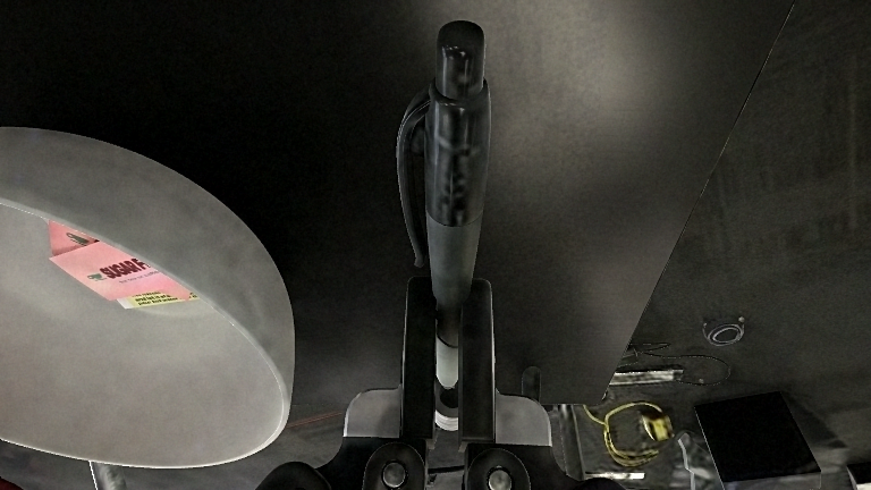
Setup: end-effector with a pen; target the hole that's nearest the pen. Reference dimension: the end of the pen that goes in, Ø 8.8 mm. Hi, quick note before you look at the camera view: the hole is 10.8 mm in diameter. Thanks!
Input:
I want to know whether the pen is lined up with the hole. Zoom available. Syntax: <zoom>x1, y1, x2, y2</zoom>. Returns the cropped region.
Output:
<zoom>370, 320, 490, 440</zoom>
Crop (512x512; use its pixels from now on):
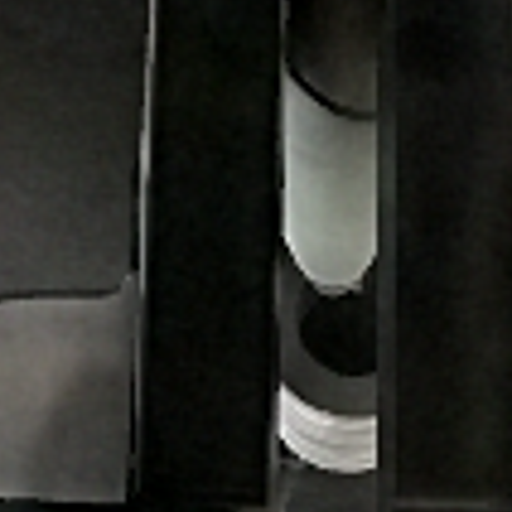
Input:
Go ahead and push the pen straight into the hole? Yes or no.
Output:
No. Tilt the pen's tail end 4° toward the bottom of the picture, pivoting on its leading end. Shift the pen 2.1 mm to the right and 2.3 mm toward the bottom of the picture. Then guide it straight in.
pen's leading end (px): [332, 274]
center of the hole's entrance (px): [354, 315]
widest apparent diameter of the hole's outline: 121 px
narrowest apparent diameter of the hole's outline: 116 px
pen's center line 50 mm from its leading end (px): [340, 65]
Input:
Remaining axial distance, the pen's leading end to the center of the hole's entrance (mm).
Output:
Hard to tell when looking along the axis: probably 0 to 9 mm. A look from the side would settle it.
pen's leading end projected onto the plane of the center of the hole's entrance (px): [331, 289]
